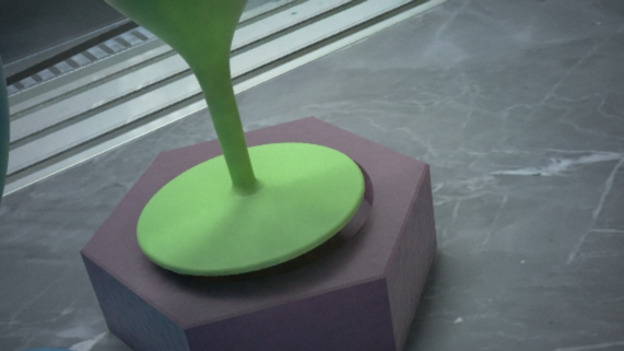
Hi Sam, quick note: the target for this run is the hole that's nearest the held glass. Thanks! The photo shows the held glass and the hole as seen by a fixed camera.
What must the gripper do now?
Swing the held glass's back end 3° right and 4° to the near side, pivoting on its bottom. Move the held glass 2.1 mm right and 8.2 mm to the far side. Then guide it straight in.
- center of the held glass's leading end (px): (250, 205)
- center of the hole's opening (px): (257, 205)
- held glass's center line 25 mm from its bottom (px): (231, 138)
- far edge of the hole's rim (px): (243, 148)
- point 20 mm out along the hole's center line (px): (245, 155)
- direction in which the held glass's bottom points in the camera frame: [0.20, 0.84, 0.51]
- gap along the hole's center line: 5.9 mm
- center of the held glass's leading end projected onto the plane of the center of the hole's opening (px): (254, 220)
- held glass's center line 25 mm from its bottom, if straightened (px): (235, 139)
